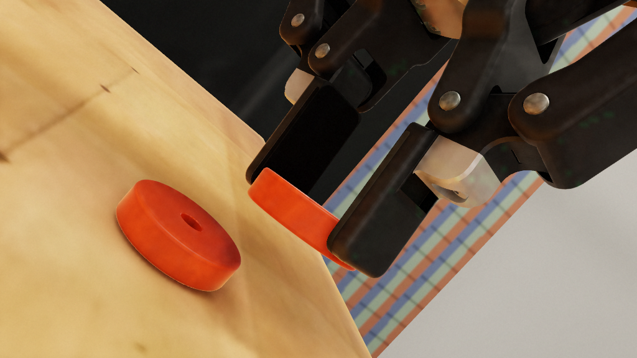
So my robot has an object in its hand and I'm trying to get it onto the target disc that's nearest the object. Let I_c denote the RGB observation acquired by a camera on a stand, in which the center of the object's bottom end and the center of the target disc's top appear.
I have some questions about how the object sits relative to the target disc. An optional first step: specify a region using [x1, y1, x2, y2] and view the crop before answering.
[140, 18, 480, 358]
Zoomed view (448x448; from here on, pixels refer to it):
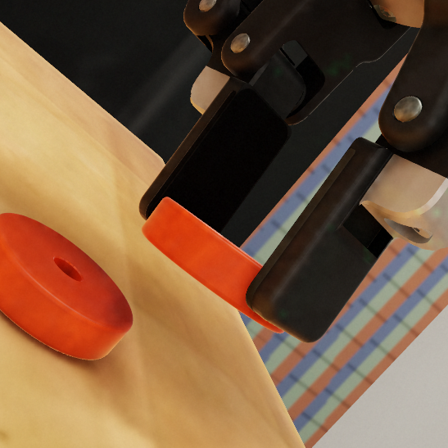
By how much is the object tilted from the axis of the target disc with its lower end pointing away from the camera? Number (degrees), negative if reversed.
-7
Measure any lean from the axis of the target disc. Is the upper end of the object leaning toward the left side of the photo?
Yes
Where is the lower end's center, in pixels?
[210, 282]
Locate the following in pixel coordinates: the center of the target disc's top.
[68, 268]
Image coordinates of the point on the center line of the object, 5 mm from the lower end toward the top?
[224, 262]
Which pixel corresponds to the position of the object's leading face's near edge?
[212, 292]
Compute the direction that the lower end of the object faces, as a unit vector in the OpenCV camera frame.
[-0.59, 0.81, -0.03]
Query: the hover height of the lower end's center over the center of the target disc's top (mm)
18.7 mm
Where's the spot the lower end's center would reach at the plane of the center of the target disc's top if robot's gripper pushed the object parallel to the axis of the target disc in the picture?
[152, 346]
